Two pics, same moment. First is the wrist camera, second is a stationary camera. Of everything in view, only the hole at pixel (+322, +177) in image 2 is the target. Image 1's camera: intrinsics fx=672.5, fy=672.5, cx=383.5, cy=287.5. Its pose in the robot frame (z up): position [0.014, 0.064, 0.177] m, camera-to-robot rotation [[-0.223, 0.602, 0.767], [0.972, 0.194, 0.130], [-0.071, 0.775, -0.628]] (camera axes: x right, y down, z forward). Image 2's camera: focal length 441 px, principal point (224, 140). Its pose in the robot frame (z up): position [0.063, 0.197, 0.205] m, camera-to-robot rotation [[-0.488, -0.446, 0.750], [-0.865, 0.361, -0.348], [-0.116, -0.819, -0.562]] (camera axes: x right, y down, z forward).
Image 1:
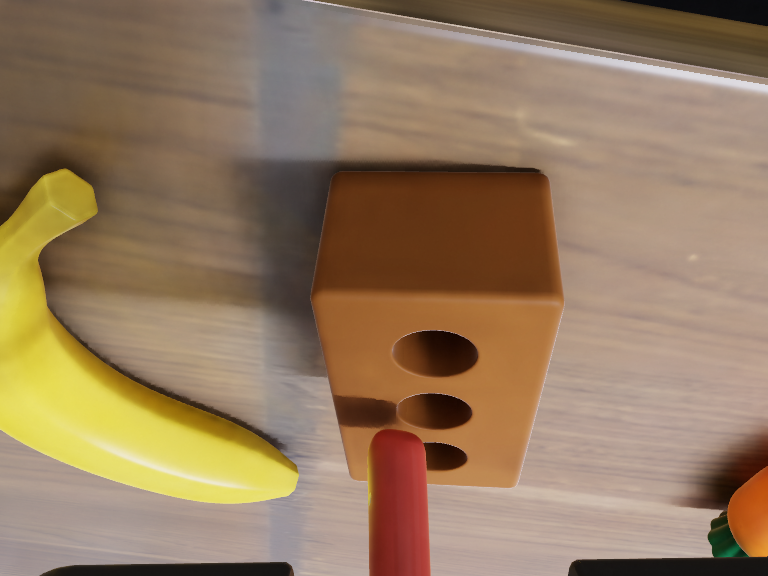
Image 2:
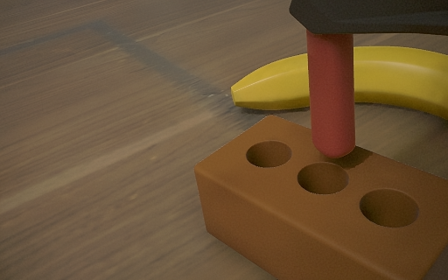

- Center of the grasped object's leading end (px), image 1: (395, 434)
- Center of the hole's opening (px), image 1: (433, 412)
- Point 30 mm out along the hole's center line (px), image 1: (430, 524)
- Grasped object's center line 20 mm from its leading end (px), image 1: (391, 508)
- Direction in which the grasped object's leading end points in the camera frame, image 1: [0.06, -0.77, 0.64]
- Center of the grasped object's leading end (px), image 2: (333, 151)
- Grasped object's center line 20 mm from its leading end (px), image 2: (335, 109)
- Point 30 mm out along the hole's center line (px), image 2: (323, 113)
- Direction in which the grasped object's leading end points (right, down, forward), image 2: [0.11, 0.81, 0.58]
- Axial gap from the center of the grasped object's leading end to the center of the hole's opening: 6 mm
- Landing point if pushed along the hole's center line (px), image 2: (333, 163)
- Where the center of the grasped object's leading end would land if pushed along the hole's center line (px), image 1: (397, 414)

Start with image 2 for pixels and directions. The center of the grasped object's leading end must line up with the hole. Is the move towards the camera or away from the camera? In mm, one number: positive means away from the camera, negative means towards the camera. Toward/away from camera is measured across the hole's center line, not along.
-9

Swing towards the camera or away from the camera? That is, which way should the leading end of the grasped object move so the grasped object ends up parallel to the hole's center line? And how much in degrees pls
0.9° towards

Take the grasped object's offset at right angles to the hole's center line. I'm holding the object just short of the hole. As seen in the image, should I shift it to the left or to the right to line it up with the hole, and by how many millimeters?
To the left, 4 mm
